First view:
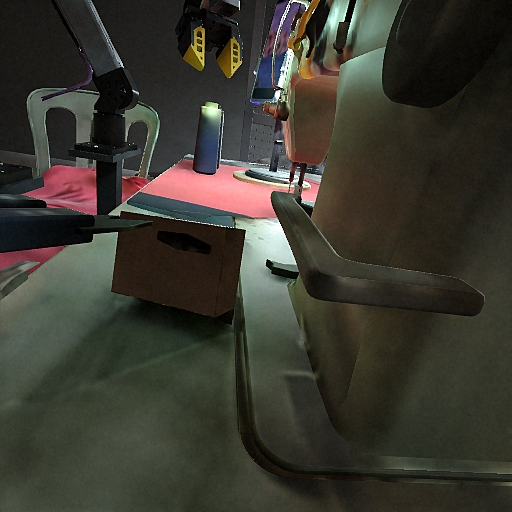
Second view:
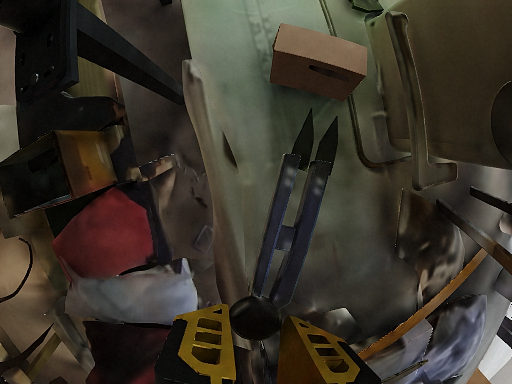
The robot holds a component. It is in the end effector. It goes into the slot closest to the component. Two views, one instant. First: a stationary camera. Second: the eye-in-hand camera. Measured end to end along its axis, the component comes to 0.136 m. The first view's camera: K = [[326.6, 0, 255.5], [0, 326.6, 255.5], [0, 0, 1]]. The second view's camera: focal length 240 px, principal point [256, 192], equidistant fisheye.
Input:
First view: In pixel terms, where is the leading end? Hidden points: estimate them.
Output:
[136, 220]
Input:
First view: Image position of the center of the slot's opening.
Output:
[183, 241]
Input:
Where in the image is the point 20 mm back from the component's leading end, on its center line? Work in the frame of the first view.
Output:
[88, 222]
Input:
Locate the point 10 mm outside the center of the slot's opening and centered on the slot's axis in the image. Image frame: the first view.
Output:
[170, 241]
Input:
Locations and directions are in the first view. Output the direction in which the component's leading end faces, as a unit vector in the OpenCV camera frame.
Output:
[0.36, -0.14, 0.92]
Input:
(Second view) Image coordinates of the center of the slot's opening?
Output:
[330, 73]
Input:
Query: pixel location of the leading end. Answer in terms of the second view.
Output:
[324, 111]
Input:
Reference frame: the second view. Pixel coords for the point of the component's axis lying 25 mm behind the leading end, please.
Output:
[314, 156]
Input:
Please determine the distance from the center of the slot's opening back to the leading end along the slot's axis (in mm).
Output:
30.4
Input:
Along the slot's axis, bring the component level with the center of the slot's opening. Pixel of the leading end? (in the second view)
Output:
[330, 66]
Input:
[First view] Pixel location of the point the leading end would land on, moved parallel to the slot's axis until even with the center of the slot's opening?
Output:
[181, 225]
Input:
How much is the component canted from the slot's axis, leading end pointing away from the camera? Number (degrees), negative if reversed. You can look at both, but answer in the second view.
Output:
-6
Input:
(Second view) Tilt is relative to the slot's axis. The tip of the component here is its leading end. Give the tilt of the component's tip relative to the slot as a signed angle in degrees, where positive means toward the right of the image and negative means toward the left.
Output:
+4°
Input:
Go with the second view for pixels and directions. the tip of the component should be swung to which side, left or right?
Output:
left
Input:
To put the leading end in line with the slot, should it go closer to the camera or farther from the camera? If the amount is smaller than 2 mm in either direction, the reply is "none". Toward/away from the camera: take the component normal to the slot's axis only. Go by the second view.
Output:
Farther
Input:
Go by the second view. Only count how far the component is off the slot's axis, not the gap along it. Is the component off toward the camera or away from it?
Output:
toward
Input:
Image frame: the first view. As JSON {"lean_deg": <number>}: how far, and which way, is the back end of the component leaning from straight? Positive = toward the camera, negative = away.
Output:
{"lean_deg": -3}
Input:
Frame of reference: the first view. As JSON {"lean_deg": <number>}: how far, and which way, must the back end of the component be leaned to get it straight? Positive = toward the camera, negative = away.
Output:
{"lean_deg": 3}
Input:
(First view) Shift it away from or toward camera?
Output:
Toward
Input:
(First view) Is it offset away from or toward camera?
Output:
Away
